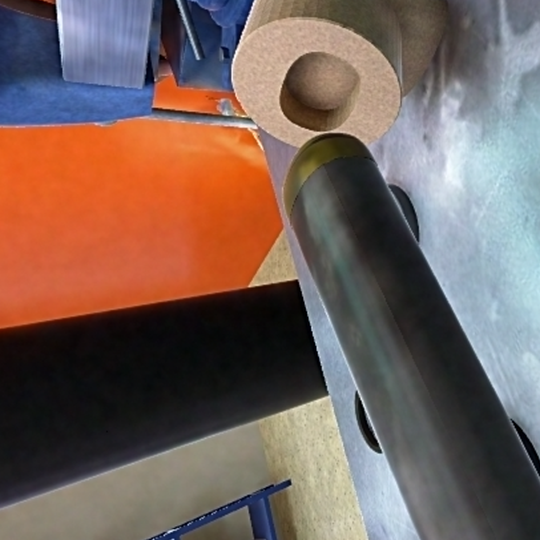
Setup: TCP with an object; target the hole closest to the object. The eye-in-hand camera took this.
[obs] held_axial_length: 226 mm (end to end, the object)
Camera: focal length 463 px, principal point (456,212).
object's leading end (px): (320,168)
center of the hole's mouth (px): (319,95)
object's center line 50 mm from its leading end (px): (396,330)
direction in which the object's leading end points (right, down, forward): [-0.46, -0.75, 0.47]
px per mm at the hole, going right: 3.3
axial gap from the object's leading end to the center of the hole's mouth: 36 mm
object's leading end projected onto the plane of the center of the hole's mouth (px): (332,85)
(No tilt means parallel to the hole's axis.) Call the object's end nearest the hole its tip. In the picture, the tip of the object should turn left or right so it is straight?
right
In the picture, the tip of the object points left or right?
left
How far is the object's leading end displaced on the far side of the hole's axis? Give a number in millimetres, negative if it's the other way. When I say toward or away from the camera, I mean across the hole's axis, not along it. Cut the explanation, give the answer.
-5
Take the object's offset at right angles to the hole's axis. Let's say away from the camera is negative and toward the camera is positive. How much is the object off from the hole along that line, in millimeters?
+5 mm
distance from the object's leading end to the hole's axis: 6 mm
